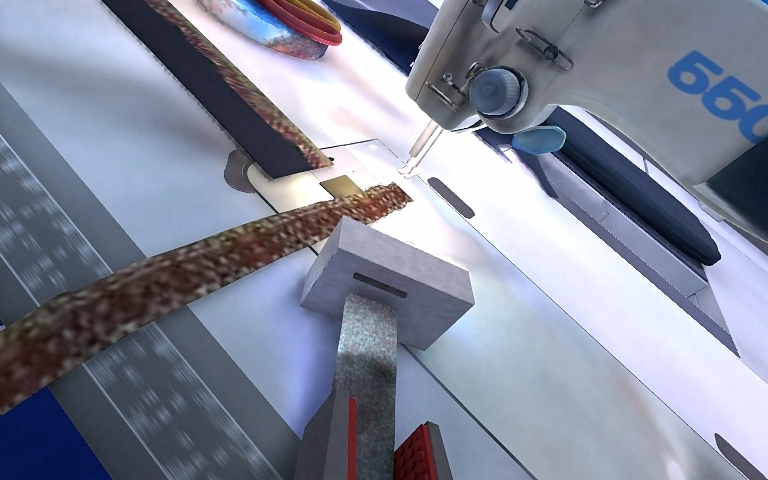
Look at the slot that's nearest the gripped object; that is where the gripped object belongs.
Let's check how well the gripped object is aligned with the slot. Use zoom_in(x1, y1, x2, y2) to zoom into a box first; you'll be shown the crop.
zoom_in(250, 150, 580, 480)
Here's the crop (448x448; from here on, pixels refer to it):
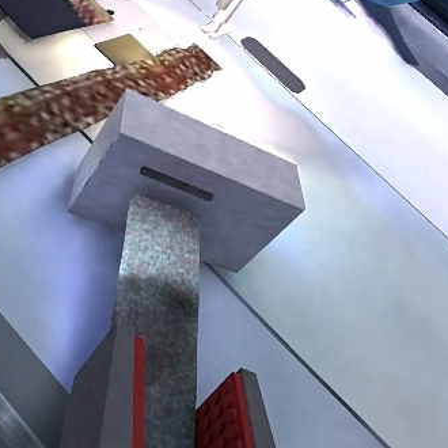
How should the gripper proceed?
Tilt the gripped object's rear end 2 deg right and 2 deg to the near side, pivoting on its leading end. Roll it 4 deg clockwise, as seen from its rear end. Move the gripped object 4 mm right and 5 mm to the near side. Then slide it straight in.
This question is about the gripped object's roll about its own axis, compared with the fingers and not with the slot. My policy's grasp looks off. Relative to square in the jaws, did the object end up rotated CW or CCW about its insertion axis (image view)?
CCW
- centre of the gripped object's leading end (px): [166, 204]
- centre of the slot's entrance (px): [177, 184]
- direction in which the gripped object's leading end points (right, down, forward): [0.05, -0.67, 0.74]
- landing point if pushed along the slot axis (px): [166, 194]
